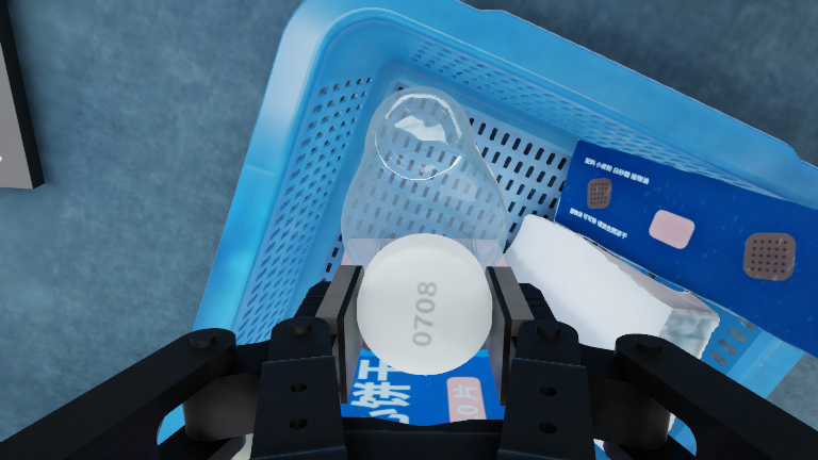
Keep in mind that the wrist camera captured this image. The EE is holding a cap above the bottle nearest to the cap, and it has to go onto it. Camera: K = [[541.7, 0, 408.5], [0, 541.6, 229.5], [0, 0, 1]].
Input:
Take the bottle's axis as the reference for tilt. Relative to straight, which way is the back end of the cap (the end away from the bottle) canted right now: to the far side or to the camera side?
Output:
Camera side
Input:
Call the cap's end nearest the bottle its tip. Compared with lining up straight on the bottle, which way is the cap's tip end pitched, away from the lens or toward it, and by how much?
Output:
Away from the lens, 9.9°
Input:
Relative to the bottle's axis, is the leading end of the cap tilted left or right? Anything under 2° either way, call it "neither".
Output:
neither
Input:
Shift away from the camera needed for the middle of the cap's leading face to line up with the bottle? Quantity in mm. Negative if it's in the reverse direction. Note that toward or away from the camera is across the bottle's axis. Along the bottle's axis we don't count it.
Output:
-2.7
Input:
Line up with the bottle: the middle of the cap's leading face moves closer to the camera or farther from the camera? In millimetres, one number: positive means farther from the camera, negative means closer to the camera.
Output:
-2.7
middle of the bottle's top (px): (426,274)
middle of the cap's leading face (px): (424,292)
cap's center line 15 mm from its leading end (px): (424,312)
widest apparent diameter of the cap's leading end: 124 px
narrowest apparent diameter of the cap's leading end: 117 px
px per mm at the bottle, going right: 3.4
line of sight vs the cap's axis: 20.2°
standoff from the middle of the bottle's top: 6.0 mm
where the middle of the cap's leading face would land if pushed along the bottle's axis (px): (424,282)
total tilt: 9.9°
